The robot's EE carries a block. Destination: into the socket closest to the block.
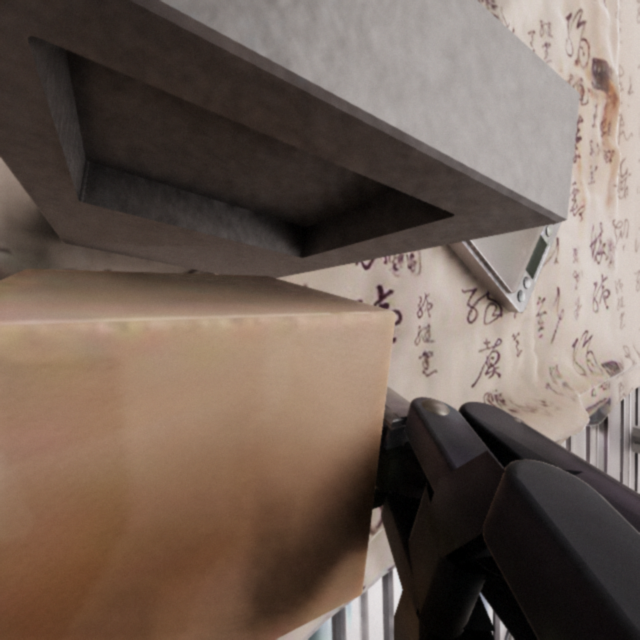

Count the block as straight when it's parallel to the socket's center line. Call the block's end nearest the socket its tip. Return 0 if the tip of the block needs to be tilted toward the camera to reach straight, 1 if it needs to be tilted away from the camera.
1
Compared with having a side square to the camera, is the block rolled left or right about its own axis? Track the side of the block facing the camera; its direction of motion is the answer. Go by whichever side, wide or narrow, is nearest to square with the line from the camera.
right
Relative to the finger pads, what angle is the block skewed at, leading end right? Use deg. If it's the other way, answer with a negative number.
0
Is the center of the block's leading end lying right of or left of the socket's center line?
left
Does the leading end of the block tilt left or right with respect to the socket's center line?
left
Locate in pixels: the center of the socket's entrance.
[240, 207]
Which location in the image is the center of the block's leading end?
[184, 286]
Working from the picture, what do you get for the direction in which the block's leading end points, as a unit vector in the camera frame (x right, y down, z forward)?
[0.08, -0.98, -0.20]
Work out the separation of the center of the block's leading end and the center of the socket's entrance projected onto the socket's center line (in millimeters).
18.4 mm
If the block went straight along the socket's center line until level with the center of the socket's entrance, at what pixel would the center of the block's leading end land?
[198, 196]
